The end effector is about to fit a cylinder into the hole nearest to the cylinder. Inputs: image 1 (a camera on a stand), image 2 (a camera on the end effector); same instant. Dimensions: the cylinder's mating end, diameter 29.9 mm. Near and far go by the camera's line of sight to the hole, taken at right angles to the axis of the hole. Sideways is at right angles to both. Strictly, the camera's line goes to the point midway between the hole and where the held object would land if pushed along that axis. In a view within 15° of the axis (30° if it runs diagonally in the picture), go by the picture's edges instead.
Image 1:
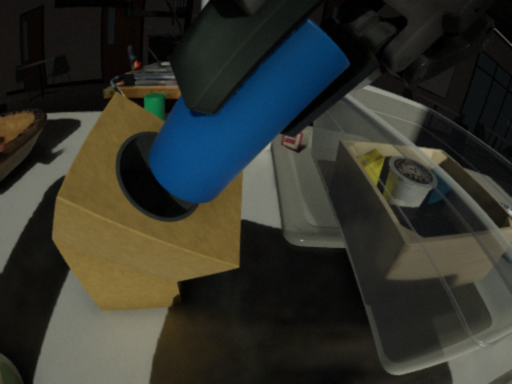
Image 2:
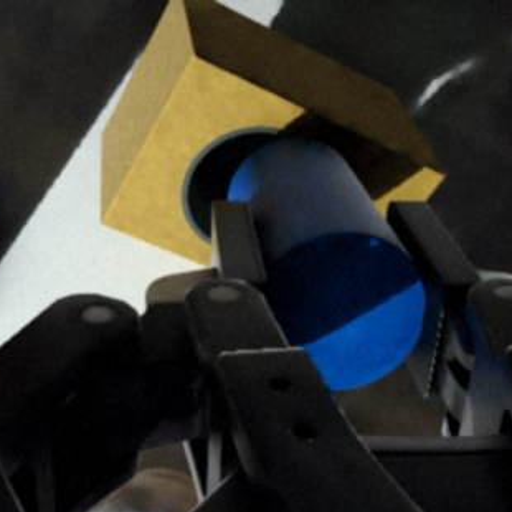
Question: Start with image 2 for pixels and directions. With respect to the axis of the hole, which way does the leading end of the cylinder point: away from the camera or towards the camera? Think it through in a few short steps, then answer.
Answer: If it were straight, the cylinder would be seen about 32° from end-on
It's seen about 21° from end-on
Its back end leans 32 - 21 = 11° towards the camera, so its leading end points away from the camera
Answer: Away
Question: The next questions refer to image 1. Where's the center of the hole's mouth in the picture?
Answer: [162, 173]
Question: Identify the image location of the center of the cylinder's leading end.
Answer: [186, 168]
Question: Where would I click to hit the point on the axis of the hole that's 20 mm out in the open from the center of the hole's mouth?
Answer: [194, 143]
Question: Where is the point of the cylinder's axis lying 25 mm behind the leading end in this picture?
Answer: [226, 117]
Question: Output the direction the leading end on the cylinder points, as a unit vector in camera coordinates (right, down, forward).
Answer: [-0.63, 0.55, 0.55]
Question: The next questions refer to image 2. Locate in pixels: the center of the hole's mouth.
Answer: [254, 194]
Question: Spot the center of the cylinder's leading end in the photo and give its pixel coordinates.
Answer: [291, 200]
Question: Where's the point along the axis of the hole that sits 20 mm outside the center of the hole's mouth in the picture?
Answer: [266, 240]
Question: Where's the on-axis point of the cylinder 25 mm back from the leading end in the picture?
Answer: [309, 240]
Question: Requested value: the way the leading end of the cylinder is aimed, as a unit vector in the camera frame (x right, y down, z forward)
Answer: [0.02, -0.43, 0.90]
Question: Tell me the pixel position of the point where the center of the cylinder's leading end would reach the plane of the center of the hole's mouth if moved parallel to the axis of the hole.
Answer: [288, 191]
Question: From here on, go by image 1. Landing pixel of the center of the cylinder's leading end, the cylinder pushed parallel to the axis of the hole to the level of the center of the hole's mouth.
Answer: [180, 173]
